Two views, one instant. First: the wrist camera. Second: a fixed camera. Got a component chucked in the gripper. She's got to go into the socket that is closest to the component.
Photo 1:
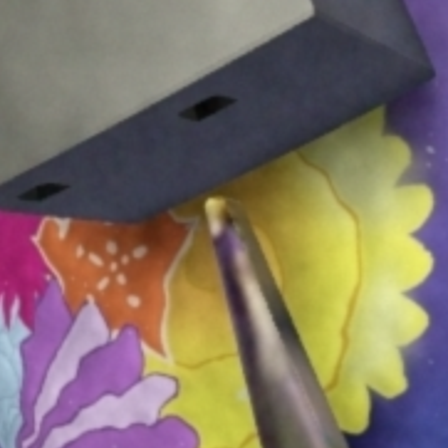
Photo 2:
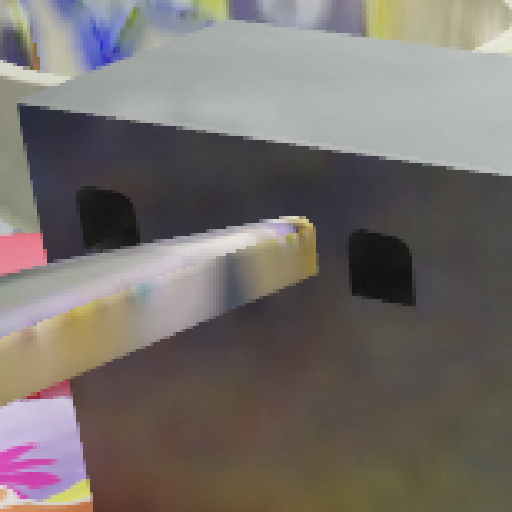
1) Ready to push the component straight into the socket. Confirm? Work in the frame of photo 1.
No. Swing the component's tail end 10.6 deg away from the camera, pivoting on its leading end. Twist it 2.2 deg clockwise, as seen from its tail end. Move the component 1.6 mm right and 4.7 mm away from the camera. Then guide it straight in.
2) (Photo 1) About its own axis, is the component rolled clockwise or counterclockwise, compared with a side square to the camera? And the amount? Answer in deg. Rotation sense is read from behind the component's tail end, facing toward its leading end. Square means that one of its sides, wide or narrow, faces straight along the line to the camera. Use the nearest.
counterclockwise, 30.2 deg
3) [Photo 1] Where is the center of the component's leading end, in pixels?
[218, 198]
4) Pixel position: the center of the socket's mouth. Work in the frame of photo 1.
[206, 108]
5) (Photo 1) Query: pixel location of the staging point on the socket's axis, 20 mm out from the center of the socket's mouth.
[265, 286]
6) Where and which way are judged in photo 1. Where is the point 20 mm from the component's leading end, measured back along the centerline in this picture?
[285, 388]
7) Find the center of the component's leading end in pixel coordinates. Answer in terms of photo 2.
[305, 242]
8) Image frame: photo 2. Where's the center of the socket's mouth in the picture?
[380, 267]
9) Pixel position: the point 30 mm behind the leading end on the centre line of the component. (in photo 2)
[66, 317]
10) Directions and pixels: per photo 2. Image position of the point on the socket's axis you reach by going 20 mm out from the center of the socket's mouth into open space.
[232, 357]
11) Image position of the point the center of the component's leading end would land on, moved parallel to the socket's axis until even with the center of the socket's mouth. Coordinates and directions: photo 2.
[384, 197]
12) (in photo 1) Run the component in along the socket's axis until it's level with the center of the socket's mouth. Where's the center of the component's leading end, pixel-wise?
[186, 97]
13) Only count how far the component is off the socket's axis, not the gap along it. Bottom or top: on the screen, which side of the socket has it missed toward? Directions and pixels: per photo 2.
top
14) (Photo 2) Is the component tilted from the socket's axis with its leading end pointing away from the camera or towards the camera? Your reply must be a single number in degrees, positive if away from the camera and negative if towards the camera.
9.7
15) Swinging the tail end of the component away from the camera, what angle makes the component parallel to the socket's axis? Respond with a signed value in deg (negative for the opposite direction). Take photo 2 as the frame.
9.7
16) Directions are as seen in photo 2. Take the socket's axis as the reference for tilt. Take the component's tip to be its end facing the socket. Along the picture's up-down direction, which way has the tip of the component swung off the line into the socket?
Downward
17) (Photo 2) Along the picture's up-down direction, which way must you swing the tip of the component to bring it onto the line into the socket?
Upward
